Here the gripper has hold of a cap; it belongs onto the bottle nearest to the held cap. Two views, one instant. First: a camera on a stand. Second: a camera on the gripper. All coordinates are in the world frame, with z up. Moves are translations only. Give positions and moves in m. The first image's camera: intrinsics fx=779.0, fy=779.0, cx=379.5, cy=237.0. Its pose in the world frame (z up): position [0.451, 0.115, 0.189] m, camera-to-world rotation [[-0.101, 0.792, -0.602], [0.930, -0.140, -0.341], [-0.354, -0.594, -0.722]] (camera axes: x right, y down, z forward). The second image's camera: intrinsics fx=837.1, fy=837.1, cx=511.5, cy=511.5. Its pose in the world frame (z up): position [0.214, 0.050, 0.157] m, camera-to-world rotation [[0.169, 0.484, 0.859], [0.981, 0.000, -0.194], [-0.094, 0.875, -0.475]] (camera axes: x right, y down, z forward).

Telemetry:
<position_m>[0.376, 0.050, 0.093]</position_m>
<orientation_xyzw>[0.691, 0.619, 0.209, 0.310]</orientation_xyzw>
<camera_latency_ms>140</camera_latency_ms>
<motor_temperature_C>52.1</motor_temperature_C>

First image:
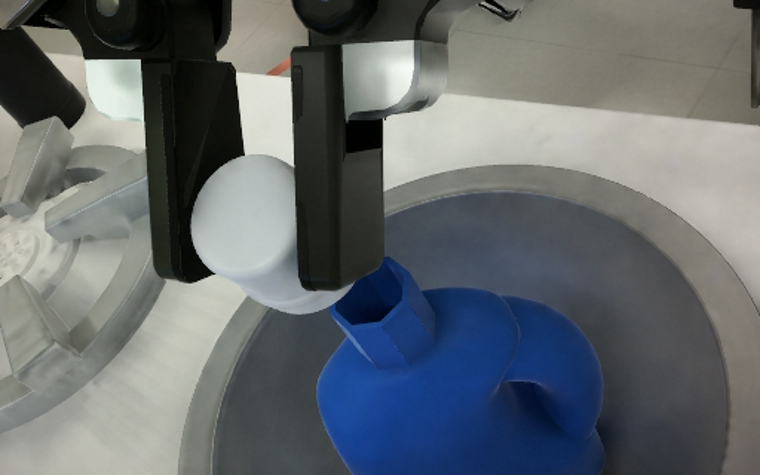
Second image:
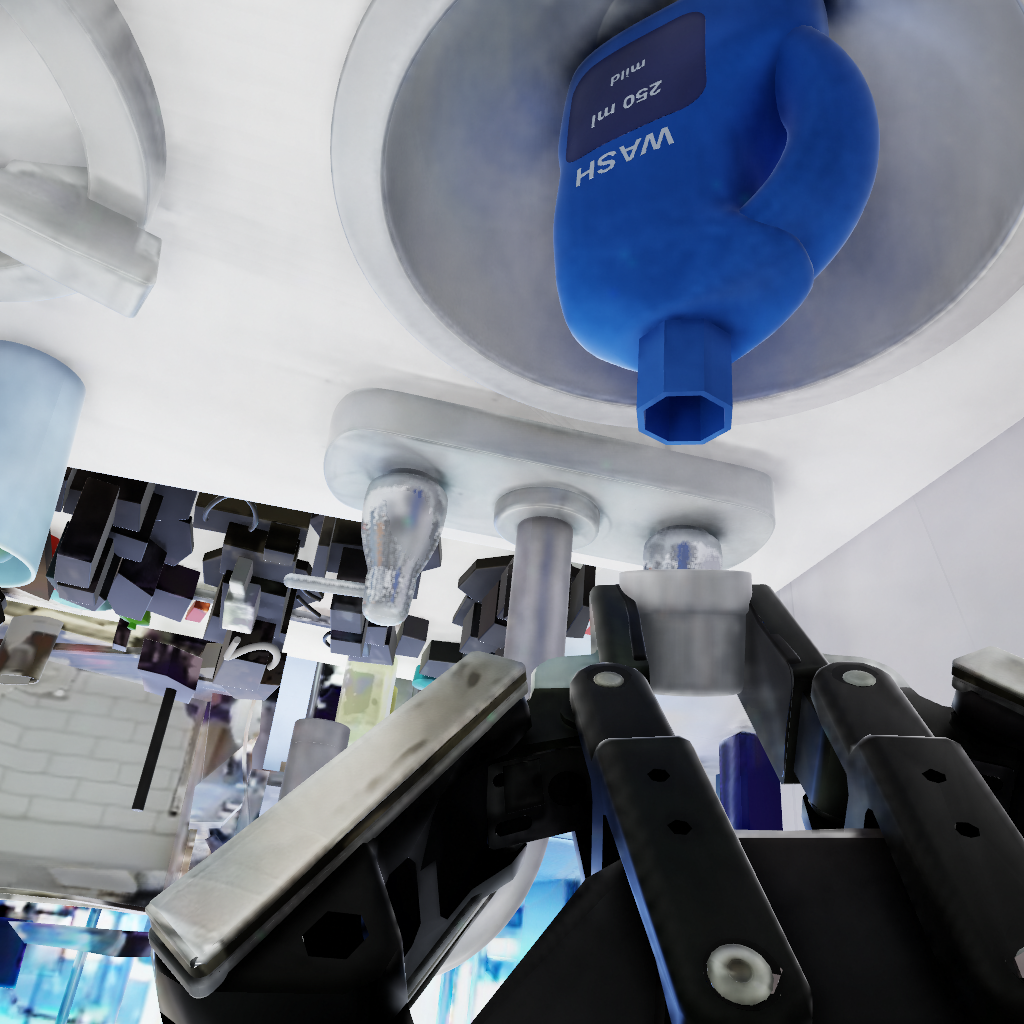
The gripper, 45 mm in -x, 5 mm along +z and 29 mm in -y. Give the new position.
[0.331, 0.021, 0.098]
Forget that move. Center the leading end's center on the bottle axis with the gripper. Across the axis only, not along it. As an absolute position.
[0.367, 0.050, 0.093]
